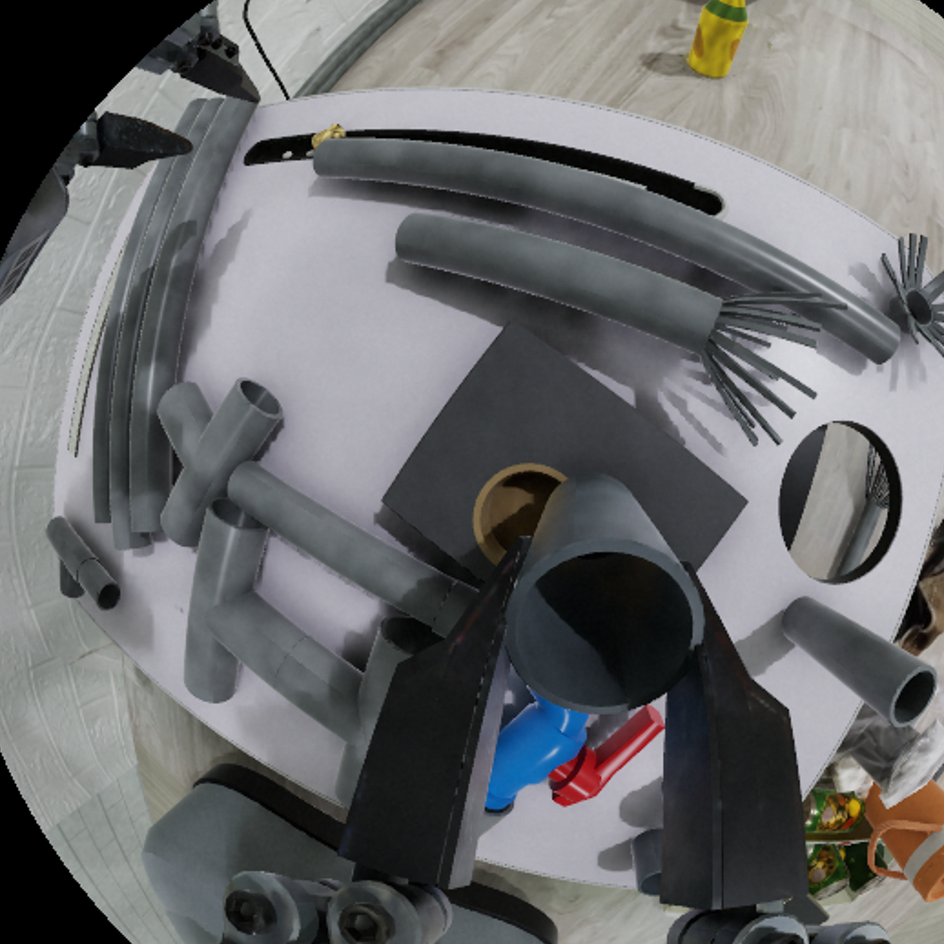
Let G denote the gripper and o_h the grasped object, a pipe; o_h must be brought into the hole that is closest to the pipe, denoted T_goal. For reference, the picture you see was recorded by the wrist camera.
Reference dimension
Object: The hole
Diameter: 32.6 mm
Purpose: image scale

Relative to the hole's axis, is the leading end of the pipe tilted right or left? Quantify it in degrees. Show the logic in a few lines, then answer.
Leading end at (591, 519)
50 mm back along its center line: (598, 579)
If it were straight, that would be at (602, 550)
The difference has a component of 3.9 px left
At about 5.23 px/mm, that's 3.9 / 5.23 = 0.7 mm
Its tail end leans asin(0.7 / 50) = 1° that way, so its leading end points right
Answer: 1 deg right
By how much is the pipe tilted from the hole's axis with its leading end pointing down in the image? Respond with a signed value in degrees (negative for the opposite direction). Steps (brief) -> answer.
Leading end at (591, 519)
50 mm back along its center line: (598, 579)
If it were straight, that would be at (602, 550)
The difference has a component of 28.8 px down in the image
At about 5.11 px/mm, that's 28.8 / 5.11 = 5.6 mm
Its tail end leans asin(5.6 / 50) = 6° that way, so its leading end points up in the image
Answer: -6
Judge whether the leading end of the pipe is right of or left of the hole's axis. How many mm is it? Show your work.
Leading end at (591, 519), hole at (529, 521)
Gap along the axis ≈ 7.1 mm
Pushed straight in, it lands at (590, 517)
Its miss has a component of 61.3 px right
Scale that way ≈ 3.1 px/mm
Offset = 61.3 / 3.1 = 19.8 mm
Answer: 19.8 mm right
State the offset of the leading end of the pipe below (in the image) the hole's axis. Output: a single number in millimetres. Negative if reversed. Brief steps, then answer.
Leading end at (591, 519), hole at (529, 521)
Gap along the axis ≈ 7.1 mm
Pushed straight in, it lands at (590, 517)
Its miss has a component of 4.3 px up in the image
Scale that way ≈ 3.08 px/mm
Offset = 4.3 / 3.08 = 1.4 mm
Answer: -1.4
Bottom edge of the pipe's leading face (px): (590, 565)
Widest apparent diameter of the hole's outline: 101 px
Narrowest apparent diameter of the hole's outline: 99 px
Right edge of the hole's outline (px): (580, 521)
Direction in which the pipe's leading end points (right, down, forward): [0.03, -0.20, 0.98]
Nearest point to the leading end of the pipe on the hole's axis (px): (526, 524)
